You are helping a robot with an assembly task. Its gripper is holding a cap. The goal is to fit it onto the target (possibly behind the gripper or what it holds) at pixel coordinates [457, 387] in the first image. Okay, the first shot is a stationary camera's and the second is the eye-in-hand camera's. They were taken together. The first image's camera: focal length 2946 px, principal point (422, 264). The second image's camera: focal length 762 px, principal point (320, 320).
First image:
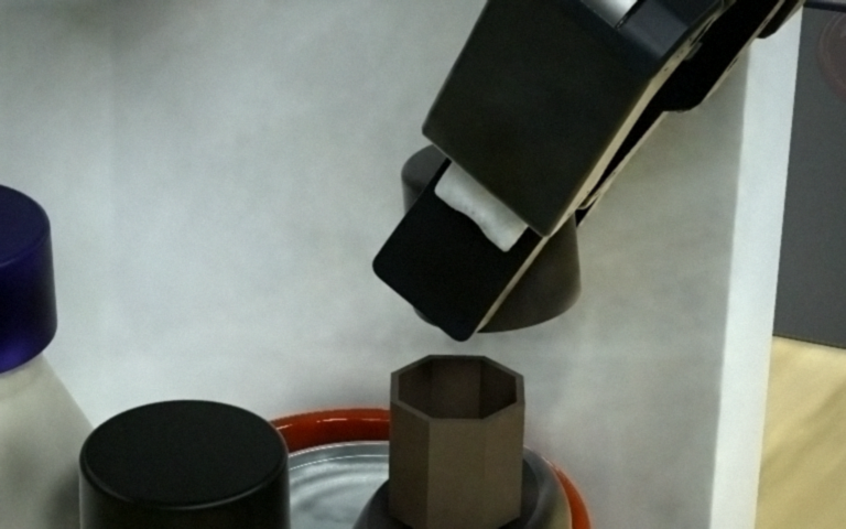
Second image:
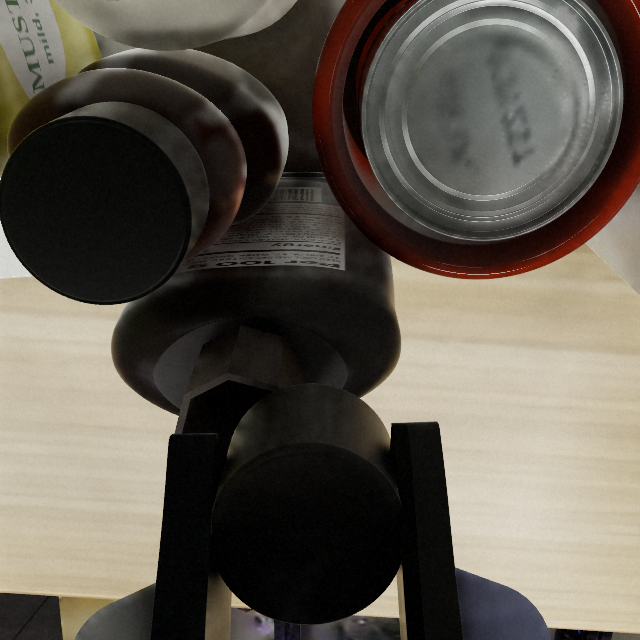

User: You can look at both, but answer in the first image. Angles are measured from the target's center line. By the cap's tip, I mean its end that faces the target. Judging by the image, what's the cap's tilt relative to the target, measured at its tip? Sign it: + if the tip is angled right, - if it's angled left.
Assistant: 8°
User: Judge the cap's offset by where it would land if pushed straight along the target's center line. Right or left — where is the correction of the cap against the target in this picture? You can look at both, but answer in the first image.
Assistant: Left
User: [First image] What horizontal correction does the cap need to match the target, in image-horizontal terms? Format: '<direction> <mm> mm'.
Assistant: left 6.6 mm
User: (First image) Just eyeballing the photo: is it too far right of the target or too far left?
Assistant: It's too far right.
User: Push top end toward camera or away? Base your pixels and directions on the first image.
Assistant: toward
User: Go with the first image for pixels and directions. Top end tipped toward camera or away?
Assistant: away
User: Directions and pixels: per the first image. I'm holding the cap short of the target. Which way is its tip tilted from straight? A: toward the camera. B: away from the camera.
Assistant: A
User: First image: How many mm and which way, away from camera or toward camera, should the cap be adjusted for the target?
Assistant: 12.9 mm toward the camera.
